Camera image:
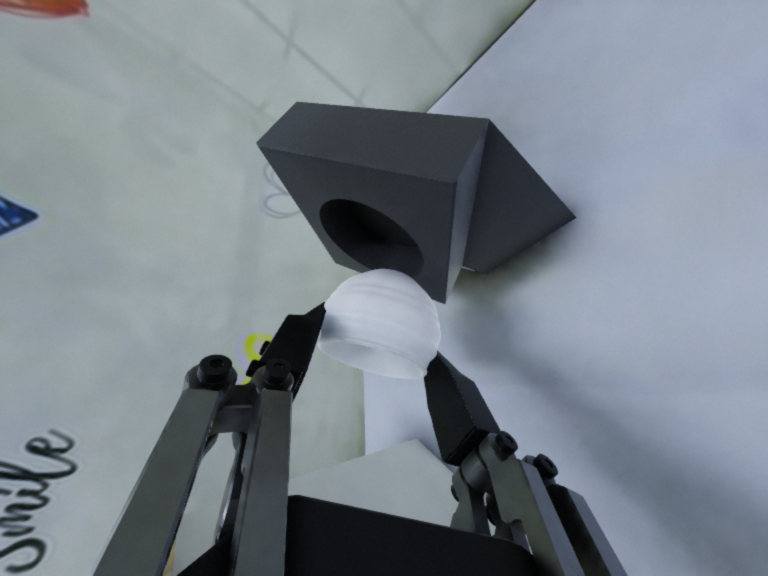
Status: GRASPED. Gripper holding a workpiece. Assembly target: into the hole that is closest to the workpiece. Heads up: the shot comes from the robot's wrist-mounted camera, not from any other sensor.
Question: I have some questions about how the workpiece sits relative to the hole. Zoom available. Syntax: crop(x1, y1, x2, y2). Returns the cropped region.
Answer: crop(230, 120, 530, 420)
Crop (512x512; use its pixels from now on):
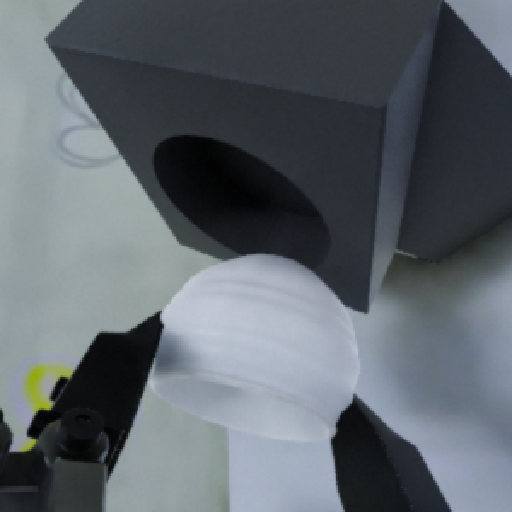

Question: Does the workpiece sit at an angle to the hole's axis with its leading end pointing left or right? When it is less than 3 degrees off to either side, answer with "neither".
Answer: Left

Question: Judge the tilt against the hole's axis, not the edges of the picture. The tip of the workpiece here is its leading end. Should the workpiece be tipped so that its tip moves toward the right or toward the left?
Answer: Its tip should move toward the right.

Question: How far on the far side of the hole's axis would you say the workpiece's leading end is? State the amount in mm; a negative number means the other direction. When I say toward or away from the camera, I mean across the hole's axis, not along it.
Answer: +1

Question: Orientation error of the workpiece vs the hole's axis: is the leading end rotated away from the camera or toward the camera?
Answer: Away

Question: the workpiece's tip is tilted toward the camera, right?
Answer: no

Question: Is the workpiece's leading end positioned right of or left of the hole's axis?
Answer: Right

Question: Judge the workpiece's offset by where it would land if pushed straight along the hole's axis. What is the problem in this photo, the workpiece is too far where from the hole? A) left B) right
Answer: B

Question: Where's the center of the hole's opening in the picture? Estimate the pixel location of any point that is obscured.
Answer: (239, 213)

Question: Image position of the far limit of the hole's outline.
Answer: (226, 247)

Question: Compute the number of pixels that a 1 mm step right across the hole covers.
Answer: 3.0

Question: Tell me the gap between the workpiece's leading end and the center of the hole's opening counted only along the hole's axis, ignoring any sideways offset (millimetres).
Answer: 14

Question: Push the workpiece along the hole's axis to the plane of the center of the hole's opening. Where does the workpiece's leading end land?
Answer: (294, 246)

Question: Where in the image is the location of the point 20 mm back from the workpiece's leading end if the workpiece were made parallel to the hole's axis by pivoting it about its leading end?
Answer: (248, 332)
